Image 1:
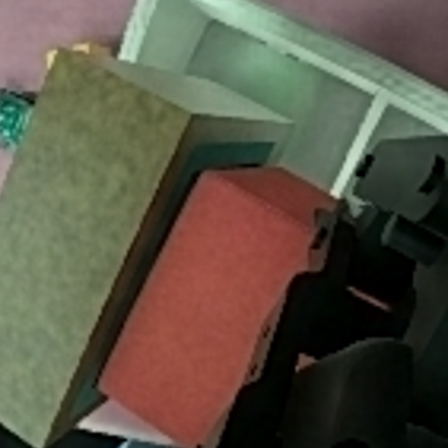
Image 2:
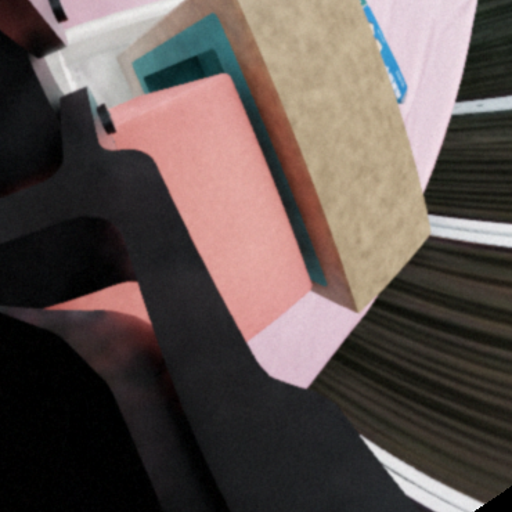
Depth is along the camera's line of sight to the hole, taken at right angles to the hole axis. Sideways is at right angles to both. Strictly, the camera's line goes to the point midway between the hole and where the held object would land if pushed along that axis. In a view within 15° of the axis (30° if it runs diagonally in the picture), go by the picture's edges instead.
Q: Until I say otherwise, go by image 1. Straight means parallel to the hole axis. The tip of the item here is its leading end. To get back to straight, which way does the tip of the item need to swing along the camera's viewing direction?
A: Toward the camera
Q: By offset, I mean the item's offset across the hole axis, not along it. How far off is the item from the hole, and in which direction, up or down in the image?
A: 2 mm up
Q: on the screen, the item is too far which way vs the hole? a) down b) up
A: b
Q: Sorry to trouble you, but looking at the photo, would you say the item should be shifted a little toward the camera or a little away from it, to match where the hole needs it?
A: away
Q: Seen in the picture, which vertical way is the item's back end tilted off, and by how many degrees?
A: Down, 2.1°
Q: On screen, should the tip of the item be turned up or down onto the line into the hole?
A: down
